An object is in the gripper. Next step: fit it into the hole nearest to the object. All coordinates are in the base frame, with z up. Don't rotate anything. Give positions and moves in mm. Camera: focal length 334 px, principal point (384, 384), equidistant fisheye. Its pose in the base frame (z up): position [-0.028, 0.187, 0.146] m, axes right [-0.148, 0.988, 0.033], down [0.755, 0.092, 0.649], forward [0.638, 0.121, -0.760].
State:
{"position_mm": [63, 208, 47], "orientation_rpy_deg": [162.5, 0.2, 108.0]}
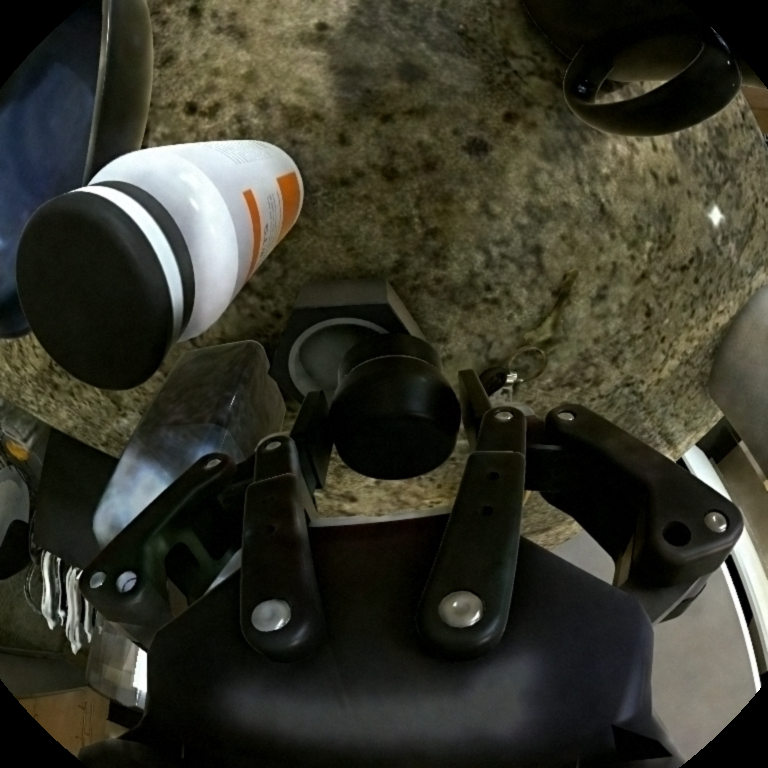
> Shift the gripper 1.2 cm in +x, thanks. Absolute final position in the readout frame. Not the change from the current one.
[75, 208, 47]
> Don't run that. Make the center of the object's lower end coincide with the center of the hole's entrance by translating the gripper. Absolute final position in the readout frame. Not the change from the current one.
[65, 188, 44]
